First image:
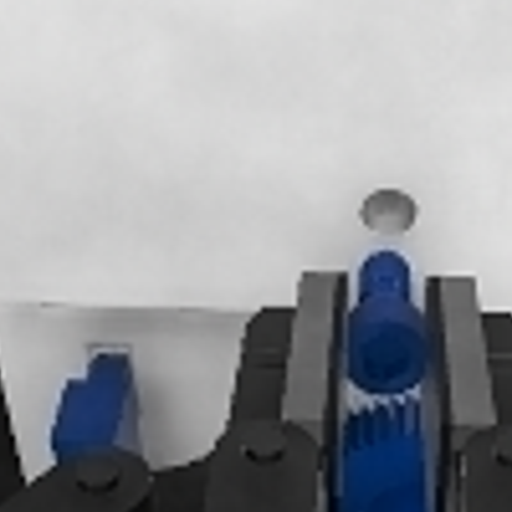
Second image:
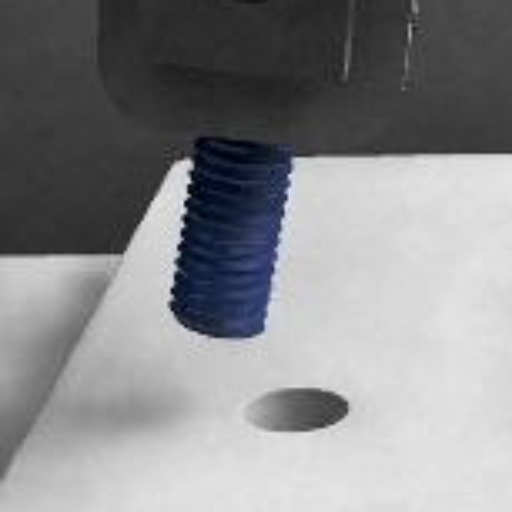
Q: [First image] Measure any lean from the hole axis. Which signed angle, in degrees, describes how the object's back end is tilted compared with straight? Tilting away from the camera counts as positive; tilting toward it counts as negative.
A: -13°
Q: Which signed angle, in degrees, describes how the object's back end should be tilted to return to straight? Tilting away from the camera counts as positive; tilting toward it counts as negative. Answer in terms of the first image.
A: +13°
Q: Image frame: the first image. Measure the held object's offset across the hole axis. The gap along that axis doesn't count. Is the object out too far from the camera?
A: Yes
